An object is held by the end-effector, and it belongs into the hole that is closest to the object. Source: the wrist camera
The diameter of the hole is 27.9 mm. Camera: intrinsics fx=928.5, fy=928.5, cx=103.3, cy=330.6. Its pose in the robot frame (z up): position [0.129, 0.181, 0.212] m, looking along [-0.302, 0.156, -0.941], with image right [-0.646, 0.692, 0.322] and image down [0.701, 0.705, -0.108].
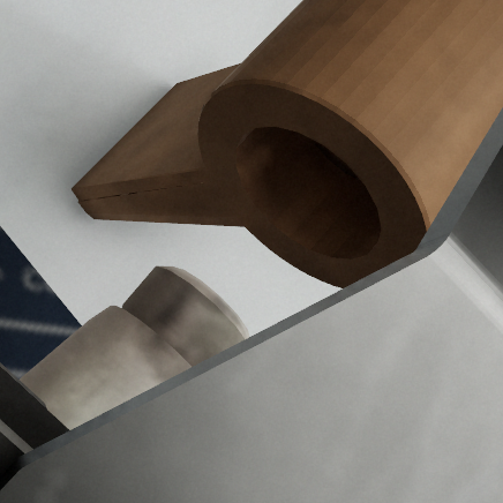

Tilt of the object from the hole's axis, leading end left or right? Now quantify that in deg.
Right, 1°
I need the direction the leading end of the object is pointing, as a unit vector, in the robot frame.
[-0.99, -0.02, 0.17]
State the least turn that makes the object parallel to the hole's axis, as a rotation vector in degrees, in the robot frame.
[0, -10, -1]
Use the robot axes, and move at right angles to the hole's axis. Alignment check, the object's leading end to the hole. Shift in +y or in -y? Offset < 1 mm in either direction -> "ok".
-y
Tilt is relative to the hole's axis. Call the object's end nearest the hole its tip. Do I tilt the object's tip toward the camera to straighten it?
No.
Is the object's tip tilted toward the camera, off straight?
Yes.
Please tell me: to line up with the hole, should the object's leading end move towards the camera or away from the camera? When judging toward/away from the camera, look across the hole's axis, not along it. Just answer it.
Towards
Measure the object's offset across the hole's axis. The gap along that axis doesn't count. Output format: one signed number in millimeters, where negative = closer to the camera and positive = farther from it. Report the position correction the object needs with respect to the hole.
-15
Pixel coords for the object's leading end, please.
(209,304)
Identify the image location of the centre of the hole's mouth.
(305,195)
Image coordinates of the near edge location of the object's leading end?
(219,292)
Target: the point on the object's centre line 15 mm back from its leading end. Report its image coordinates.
(150,367)
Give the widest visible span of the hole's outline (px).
172 px
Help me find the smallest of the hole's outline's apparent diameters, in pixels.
93 px
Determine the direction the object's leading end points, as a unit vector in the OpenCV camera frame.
[0.68, -0.72, 0.14]
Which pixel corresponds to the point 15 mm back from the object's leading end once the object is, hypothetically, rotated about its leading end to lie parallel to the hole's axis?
(154,366)
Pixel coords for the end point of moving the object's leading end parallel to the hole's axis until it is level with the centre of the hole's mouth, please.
(274,230)
